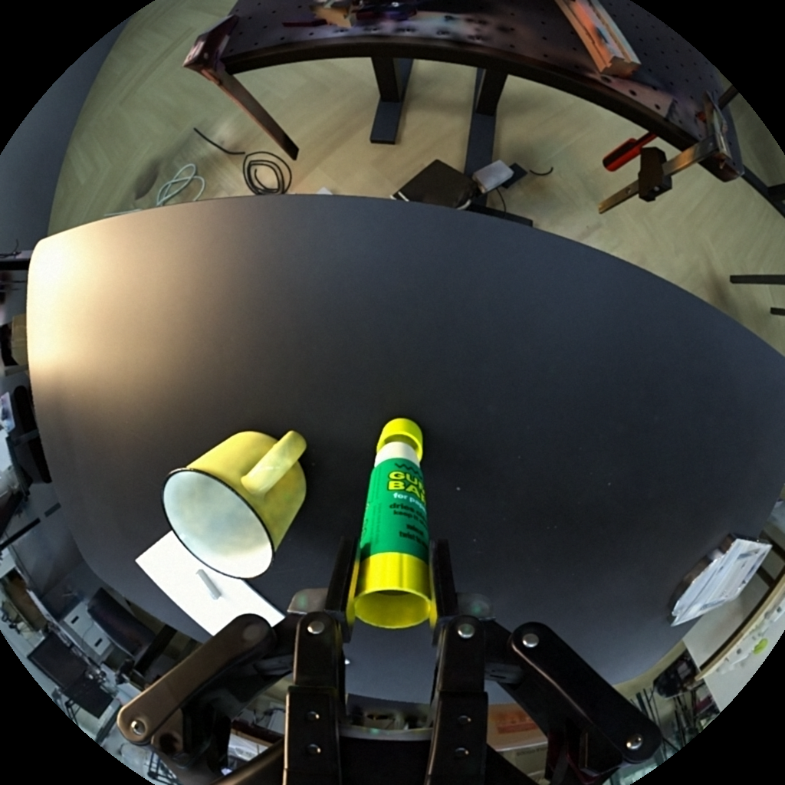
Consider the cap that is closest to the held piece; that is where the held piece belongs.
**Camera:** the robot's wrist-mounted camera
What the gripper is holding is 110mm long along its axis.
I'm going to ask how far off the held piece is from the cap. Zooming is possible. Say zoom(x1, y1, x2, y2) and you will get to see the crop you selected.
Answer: zoom(290, 420, 470, 600)
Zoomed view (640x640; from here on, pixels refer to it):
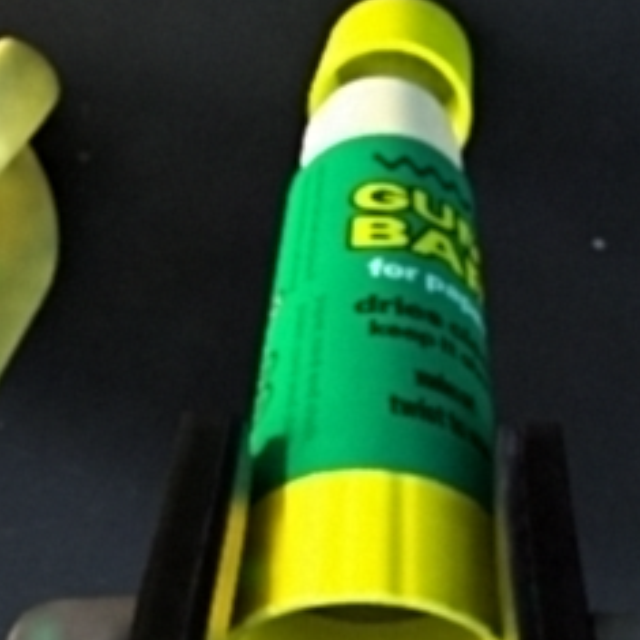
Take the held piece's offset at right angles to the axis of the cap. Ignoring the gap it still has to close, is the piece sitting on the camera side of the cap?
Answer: Yes
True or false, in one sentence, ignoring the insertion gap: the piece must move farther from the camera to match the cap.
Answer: True, it must move farther from the camera.
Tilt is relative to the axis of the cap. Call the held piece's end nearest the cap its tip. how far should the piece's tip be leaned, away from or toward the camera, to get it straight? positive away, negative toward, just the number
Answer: +4°
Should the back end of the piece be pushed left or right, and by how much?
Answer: Left, 4°
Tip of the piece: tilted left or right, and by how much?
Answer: Left by 4°
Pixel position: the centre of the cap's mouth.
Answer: [389, 115]
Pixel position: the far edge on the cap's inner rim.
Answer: [377, 178]
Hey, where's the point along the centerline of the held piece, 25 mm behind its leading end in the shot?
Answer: [380, 215]
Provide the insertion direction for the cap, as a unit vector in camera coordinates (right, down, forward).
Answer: [0.10, -0.25, 0.96]
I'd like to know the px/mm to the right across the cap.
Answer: 5.3
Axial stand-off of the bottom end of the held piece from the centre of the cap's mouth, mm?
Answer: 12.5 mm
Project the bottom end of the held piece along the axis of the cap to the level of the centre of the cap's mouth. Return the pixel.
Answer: [388, 107]
